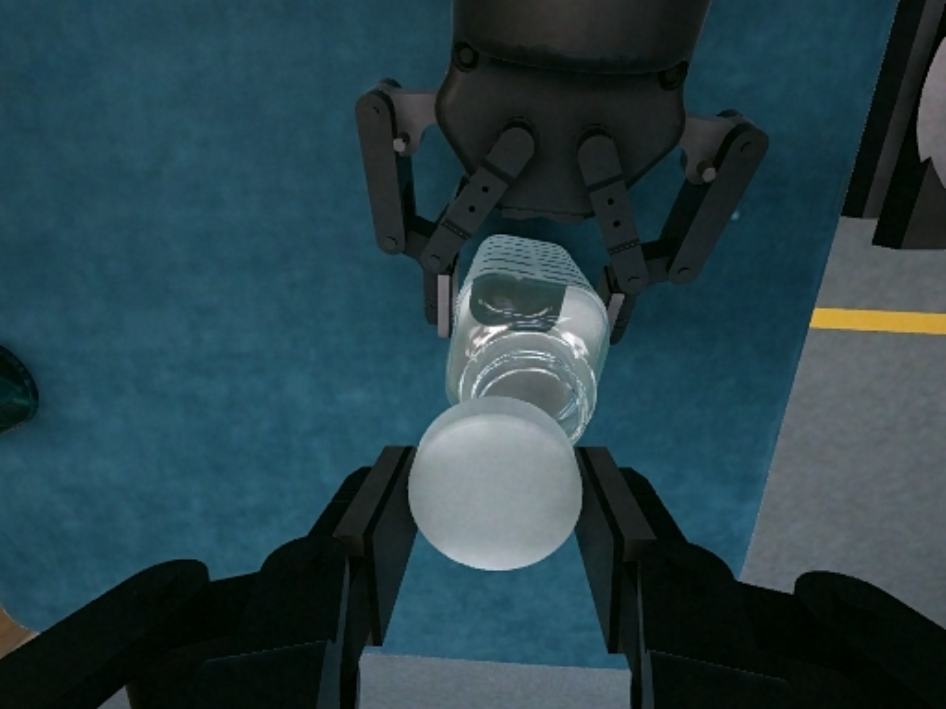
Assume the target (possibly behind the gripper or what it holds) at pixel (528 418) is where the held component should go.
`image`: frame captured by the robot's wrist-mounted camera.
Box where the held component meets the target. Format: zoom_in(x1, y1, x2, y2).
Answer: zoom_in(340, 300, 650, 610)
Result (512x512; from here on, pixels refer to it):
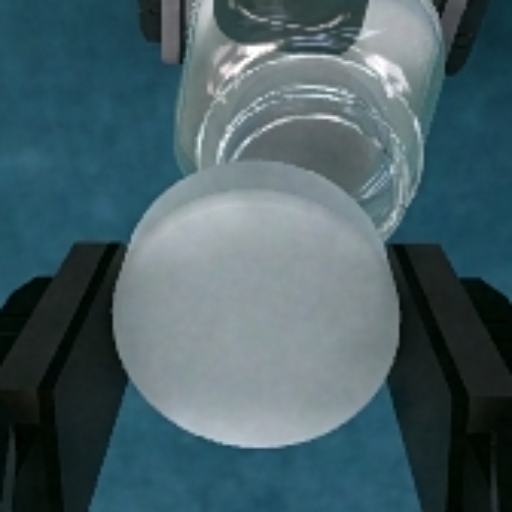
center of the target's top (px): (311, 196)
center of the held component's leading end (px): (255, 284)
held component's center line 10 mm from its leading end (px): (254, 322)
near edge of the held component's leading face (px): (251, 159)
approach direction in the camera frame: [0.07, -0.37, 0.92]
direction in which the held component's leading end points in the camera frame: [0.06, -0.25, 0.97]
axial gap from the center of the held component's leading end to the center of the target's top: 26 mm
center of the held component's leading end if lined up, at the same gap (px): (318, 285)
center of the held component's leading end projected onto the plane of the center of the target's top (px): (259, 195)

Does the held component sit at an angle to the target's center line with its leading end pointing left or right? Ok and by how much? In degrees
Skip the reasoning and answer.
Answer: left, 1°

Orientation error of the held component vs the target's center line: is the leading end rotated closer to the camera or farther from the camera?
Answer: farther

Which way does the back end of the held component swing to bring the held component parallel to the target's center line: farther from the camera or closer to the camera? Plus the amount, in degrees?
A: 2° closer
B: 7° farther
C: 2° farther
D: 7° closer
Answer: B
